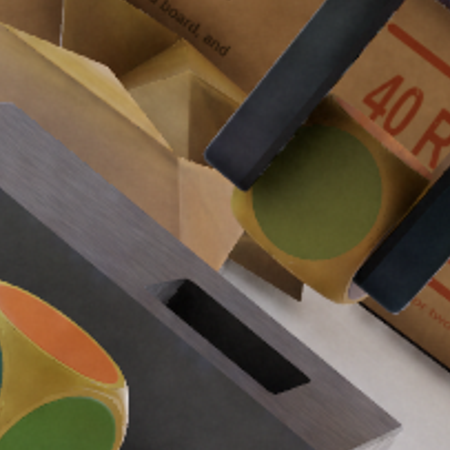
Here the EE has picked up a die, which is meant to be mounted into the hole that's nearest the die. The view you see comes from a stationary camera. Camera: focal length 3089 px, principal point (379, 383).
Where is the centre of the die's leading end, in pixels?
(288, 258)
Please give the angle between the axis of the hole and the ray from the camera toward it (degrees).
78 degrees
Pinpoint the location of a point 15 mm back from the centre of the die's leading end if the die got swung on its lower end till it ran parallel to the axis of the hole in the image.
(361, 164)
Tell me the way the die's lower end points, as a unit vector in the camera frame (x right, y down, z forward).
[-0.64, 0.75, 0.15]
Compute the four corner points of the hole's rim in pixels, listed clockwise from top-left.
(141, 286), (188, 277), (313, 381), (273, 395)
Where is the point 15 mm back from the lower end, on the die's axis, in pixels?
(365, 166)
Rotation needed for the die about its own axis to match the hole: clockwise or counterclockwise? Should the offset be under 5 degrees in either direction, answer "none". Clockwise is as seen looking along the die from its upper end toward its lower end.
Counterclockwise
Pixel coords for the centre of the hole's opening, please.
(229, 334)
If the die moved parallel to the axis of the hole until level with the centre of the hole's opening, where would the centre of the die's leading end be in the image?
(229, 334)
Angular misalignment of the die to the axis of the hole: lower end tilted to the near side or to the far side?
Near side
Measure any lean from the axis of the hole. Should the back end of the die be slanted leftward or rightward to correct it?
It should be slanted leftward.
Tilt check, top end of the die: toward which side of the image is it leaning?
Right
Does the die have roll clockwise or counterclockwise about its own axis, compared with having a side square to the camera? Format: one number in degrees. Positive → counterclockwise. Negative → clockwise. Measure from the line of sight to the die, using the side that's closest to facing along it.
-15
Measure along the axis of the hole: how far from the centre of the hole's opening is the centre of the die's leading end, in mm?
12.3 mm
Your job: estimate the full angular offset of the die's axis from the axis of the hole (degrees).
4 degrees
